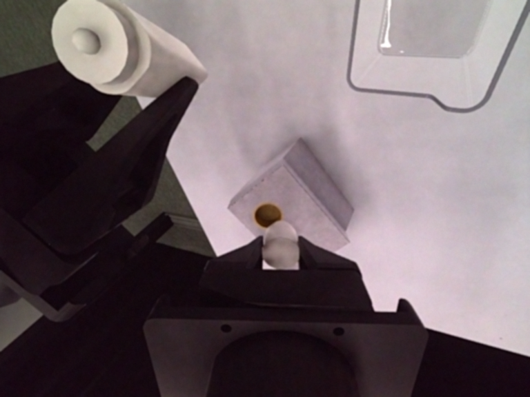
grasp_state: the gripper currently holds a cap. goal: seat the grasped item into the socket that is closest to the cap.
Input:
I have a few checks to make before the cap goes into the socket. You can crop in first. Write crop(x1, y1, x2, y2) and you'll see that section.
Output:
crop(240, 170, 340, 270)
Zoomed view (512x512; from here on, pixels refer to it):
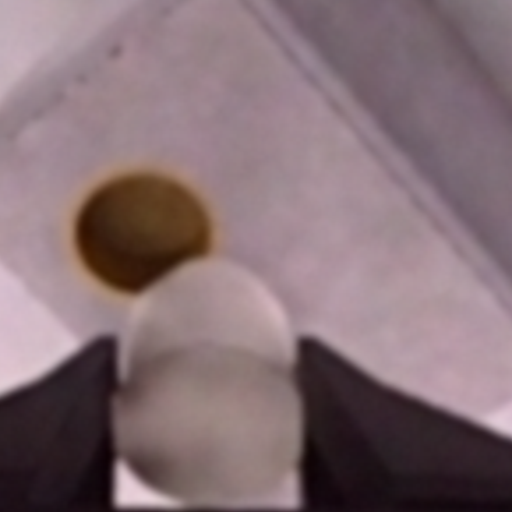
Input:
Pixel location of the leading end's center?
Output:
[208, 329]
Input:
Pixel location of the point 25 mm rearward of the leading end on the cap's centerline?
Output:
[208, 423]
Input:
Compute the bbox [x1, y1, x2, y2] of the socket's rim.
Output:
[74, 173, 211, 295]
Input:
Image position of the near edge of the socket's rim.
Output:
[144, 173]
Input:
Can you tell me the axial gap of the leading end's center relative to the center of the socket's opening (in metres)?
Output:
0.0377 m
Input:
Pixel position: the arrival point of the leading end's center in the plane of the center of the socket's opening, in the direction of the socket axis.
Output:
[207, 218]
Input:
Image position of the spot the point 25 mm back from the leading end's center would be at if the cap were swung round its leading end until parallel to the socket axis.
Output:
[208, 424]
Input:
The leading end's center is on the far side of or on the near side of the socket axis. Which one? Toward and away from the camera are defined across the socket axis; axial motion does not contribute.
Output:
Near side
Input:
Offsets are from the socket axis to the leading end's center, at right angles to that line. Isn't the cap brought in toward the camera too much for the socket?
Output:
Yes
